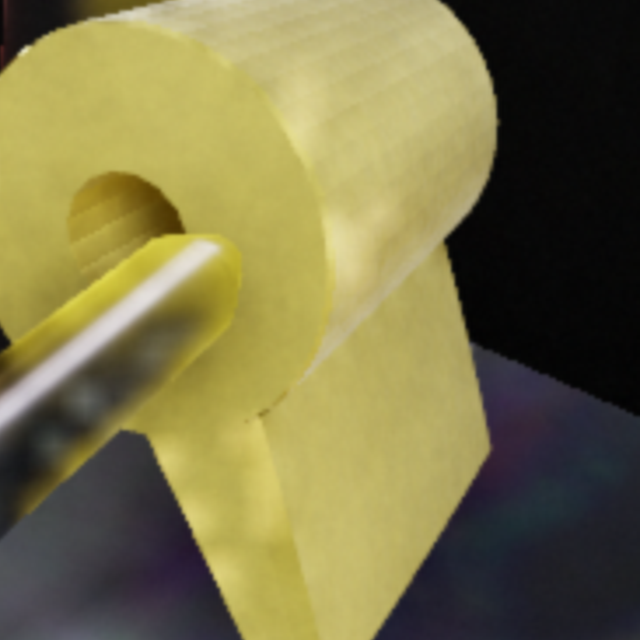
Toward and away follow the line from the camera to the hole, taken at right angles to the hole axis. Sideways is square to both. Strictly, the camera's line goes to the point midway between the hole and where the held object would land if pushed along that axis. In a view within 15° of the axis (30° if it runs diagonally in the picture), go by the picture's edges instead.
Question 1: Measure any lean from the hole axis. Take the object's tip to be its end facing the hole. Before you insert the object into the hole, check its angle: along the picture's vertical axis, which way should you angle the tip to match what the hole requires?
Down

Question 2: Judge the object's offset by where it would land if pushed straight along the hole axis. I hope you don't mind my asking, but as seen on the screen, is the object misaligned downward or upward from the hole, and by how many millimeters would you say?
Downward, 4.7 mm

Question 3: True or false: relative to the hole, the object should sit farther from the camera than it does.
True

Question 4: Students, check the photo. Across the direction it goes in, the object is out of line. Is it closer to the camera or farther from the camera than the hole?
Closer

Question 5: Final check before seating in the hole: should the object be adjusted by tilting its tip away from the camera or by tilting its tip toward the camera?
It should be adjusted by tilting its tip 3° away from the camera.

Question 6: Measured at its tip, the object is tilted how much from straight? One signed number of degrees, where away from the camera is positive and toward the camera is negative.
-3°
